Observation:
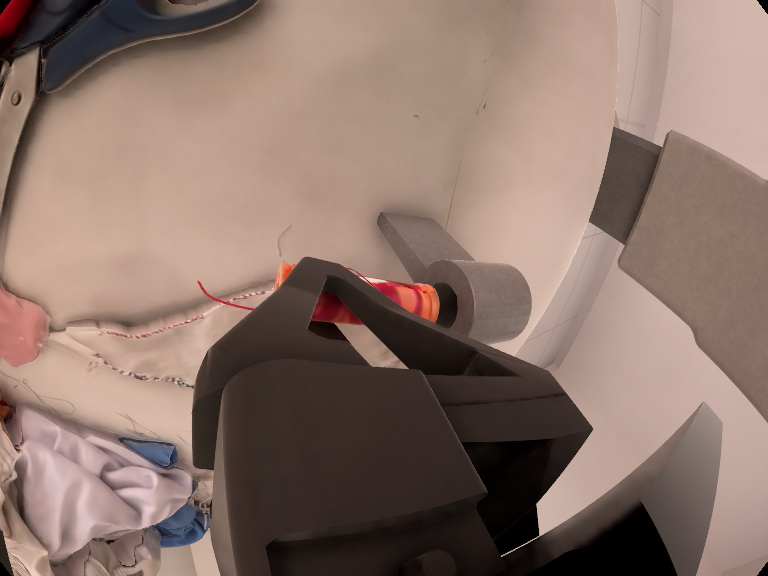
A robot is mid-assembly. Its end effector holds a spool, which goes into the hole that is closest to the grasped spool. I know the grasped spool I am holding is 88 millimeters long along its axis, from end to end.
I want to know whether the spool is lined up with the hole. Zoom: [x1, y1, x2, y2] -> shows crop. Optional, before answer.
[290, 180, 500, 390]
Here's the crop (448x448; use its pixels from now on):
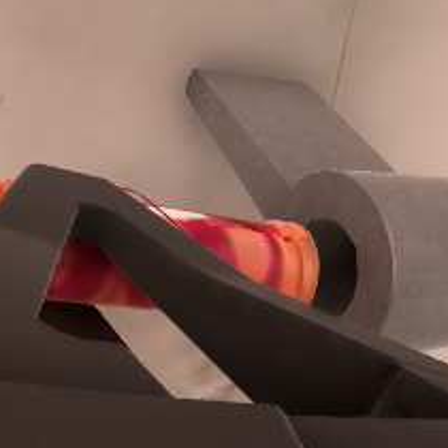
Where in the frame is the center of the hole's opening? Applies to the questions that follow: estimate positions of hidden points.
(323, 268)
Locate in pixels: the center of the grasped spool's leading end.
(292, 273)
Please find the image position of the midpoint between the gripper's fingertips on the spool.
(52, 235)
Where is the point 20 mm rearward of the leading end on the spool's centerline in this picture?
(198, 262)
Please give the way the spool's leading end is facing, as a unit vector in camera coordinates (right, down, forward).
[0.89, 0.13, 0.44]
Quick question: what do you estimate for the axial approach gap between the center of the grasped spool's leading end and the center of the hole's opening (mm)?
7.3
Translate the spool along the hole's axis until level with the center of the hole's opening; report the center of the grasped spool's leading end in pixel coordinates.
(321, 271)
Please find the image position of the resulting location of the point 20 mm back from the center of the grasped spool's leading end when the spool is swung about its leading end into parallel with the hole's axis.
(201, 278)
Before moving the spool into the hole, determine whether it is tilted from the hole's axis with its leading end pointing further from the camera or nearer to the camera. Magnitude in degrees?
3 degrees nearer
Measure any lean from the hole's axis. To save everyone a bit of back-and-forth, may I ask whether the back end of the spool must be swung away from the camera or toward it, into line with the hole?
Toward
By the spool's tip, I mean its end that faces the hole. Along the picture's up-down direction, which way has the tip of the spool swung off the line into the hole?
Downward
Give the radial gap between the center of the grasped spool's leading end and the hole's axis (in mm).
0.7
